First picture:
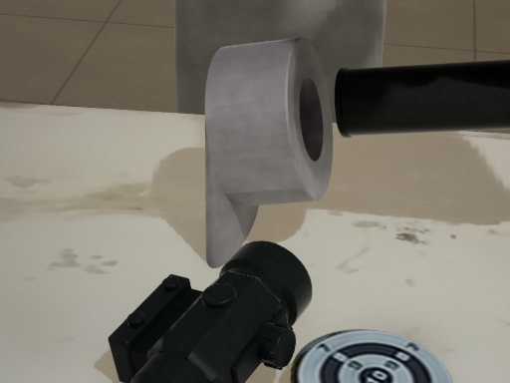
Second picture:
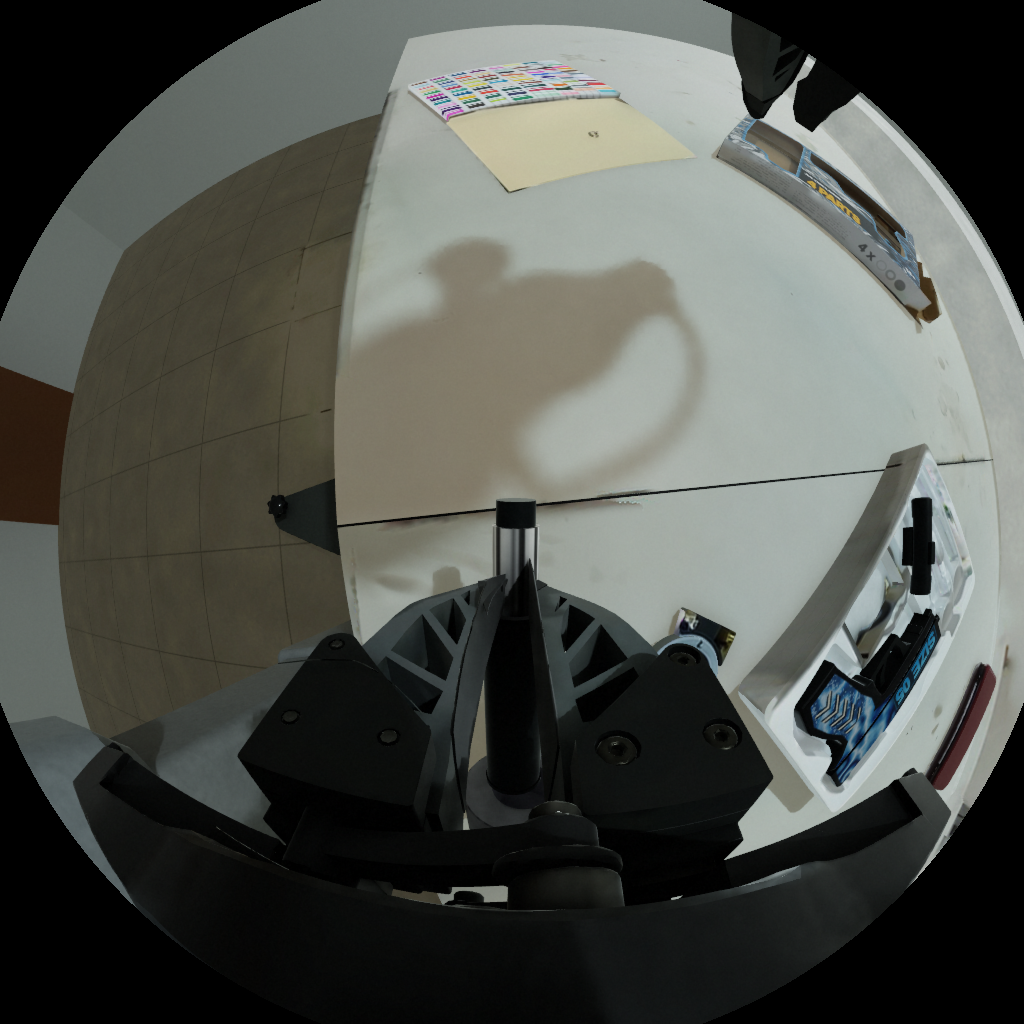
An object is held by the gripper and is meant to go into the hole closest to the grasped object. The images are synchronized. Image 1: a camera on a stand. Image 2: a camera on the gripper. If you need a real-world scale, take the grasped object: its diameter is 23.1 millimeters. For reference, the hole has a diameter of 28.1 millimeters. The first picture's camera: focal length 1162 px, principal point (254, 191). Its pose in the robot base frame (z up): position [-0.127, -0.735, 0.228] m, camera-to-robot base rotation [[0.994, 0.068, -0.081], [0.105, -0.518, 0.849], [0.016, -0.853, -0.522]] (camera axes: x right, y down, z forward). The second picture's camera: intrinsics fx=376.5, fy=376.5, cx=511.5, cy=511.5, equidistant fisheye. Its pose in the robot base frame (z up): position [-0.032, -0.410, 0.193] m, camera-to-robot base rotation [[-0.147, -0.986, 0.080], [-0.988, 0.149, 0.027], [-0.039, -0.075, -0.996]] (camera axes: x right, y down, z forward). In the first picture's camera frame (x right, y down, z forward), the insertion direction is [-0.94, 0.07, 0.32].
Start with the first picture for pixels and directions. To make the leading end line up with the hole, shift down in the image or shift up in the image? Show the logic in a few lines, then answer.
Leading end at (342, 103), hole at (311, 119)
Gap along the axis ≈ 10.2 mm
Pushed straight in, it lands at (312, 106)
Its miss has a component of 12.9 px up in the image
Scale that way ≈ 3.01 px/mm
Offset = 12.9 / 3.01 = 4.3 mm
Final answer: Down
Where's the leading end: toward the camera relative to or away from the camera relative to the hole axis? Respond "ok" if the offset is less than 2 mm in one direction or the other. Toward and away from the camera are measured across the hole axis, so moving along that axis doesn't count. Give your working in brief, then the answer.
The first picture: leading end at (342, 103), hole at (311, 119)
The second picture: leading end at (513, 776), hole at (523, 785)
Let g be the gap along the axis, d the offset away from the first picture's camera, and s the offset downward in the first picture
s ≈ -4.3 mm
In the first picture it looks 10.6 mm out along the axis: 0.96 g + 0.27 d = 10.6
In the second picture it looks -4.3 mm across the axis (right is positive): -0.9 d + 0.44 s = -4.3
Solving: g = 10.3 mm, d = 2.7 mm
Final answer: Away
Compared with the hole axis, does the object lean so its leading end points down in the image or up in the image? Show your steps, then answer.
Leading end at (342, 103)
50 mm back along its center line: (495, 95)
If it were straight, that would be at (494, 87)
The difference has a component of 7.7 px down in the image
At about 3.16 px/mm, that's 7.7 / 3.16 = 2.4 mm
Its back end leans asin(2.4 / 50) = 3° that way, so its leading end points up in the image
Final answer: Up
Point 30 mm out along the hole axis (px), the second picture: (523, 741)
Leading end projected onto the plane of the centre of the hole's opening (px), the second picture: (513, 789)
